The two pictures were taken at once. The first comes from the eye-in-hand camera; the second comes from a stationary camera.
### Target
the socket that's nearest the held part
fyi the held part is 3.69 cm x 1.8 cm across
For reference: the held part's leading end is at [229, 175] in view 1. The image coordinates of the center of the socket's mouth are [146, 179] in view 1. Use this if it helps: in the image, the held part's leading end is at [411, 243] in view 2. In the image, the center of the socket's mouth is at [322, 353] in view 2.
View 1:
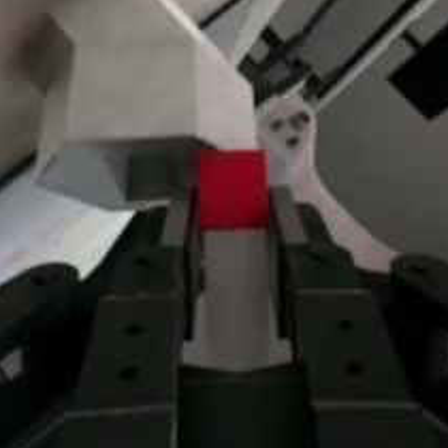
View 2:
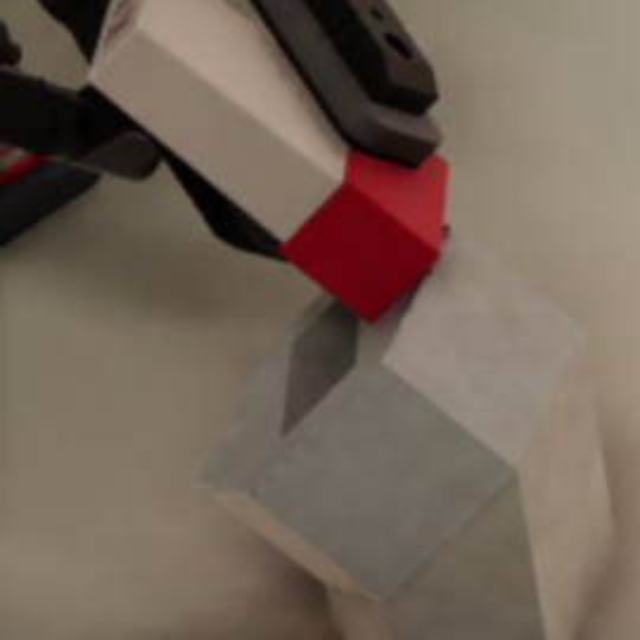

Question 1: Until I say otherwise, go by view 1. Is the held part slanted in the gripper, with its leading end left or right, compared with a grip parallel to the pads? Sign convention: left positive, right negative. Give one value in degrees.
1

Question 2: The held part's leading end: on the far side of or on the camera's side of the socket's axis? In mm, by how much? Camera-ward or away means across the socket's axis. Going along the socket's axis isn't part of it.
Camera's side, 5.3 mm

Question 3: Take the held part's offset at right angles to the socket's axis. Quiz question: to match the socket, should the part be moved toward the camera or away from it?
Away from it
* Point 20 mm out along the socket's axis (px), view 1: [145, 248]
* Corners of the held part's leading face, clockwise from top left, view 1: [196, 150], [265, 148], [256, 195], [199, 197]
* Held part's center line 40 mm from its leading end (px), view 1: [235, 325]
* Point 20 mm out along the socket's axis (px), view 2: [234, 282]
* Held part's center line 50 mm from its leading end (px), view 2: [185, 64]
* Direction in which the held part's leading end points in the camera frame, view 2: [0.74, 0.61, 0.29]
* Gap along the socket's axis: 1.4 mm
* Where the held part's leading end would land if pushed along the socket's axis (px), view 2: [418, 249]
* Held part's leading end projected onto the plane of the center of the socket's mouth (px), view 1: [229, 170]
